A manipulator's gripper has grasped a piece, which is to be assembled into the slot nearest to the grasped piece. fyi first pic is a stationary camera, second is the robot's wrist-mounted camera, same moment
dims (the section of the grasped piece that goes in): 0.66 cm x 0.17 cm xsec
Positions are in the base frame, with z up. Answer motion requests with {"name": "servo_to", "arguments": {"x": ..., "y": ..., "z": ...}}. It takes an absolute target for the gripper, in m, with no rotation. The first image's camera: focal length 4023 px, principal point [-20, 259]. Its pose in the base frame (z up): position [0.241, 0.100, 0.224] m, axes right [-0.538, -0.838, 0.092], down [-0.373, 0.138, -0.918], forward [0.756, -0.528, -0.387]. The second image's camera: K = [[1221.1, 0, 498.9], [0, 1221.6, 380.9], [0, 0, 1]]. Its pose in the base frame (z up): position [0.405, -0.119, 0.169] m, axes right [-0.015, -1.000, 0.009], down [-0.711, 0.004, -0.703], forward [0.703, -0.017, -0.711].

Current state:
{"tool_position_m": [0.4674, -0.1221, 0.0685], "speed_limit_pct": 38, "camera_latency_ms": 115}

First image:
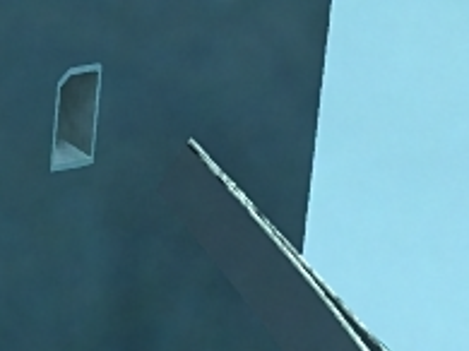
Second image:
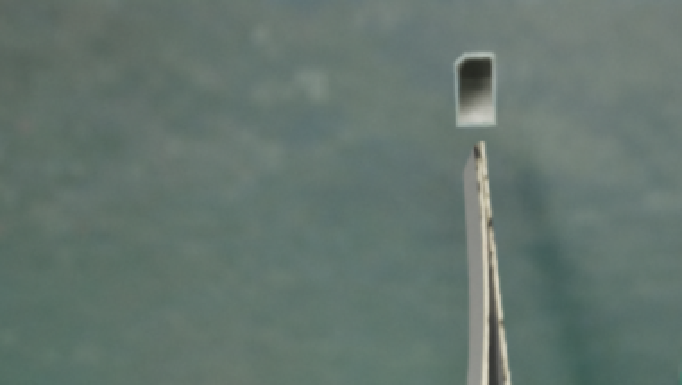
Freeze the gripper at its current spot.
{"name": "servo_to", "arguments": {"x": 0.4674, "y": -0.1221, "z": 0.0685}}
